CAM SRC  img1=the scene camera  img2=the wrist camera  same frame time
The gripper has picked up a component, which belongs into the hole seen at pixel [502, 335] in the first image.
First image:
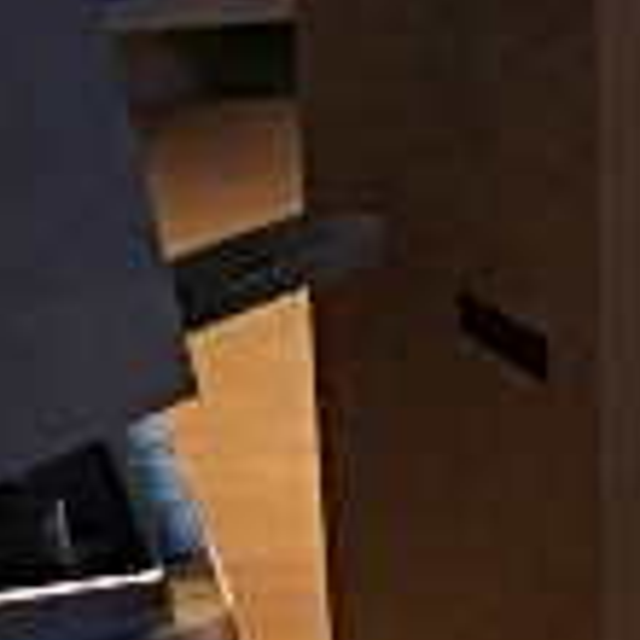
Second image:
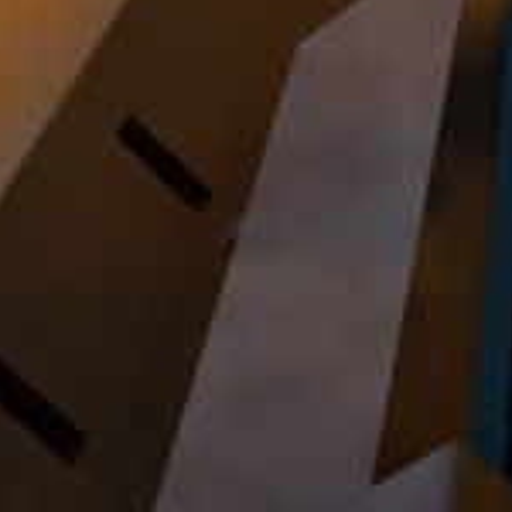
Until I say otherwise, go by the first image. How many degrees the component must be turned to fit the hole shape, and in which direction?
5° clockwise
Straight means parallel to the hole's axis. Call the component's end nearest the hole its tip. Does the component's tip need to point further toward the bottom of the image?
Yes
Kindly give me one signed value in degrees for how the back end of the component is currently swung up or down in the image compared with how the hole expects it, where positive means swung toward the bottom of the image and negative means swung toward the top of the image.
+6°
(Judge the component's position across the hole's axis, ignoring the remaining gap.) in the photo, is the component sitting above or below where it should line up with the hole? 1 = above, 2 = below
1
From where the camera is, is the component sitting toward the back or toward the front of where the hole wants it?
back
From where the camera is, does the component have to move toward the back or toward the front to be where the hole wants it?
front
